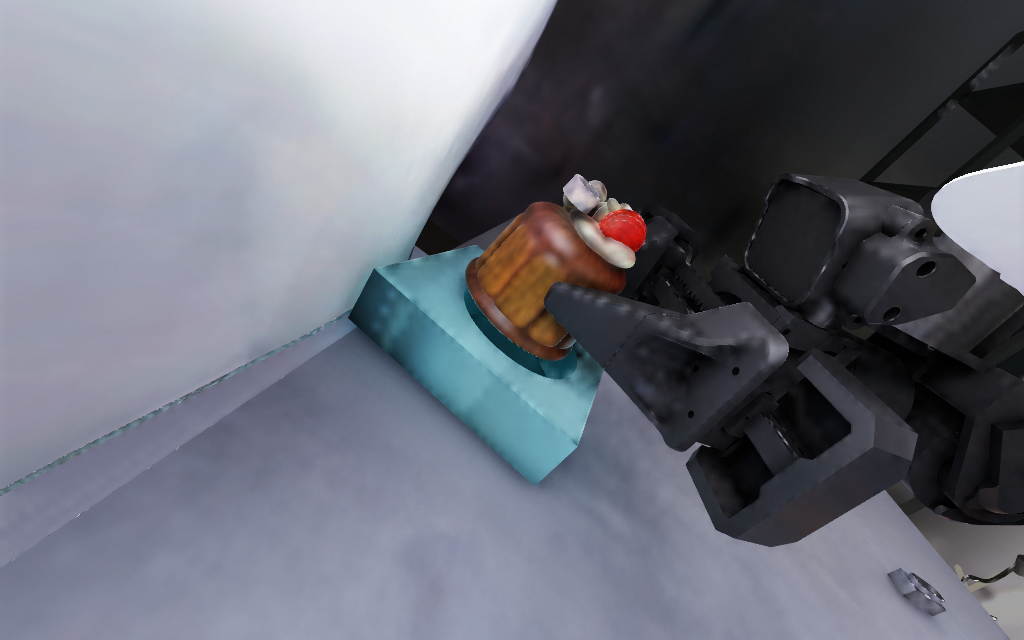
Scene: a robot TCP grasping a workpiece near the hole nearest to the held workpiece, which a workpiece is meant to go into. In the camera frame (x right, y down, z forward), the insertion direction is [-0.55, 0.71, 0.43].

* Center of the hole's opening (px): (522, 325)
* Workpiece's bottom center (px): (518, 308)
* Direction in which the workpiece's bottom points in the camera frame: [-0.61, 0.66, 0.44]
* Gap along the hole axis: 4 mm
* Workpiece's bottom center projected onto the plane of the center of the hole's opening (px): (513, 315)
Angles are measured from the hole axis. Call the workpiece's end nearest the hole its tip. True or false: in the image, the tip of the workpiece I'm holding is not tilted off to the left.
False
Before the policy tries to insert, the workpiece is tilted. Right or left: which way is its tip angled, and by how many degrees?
Left, 4.5 degrees
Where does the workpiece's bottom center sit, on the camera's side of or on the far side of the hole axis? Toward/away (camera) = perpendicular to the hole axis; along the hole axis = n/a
Far side
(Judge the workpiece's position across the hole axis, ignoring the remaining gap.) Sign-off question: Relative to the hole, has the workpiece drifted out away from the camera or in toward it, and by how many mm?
Out away from the camera, 2 mm
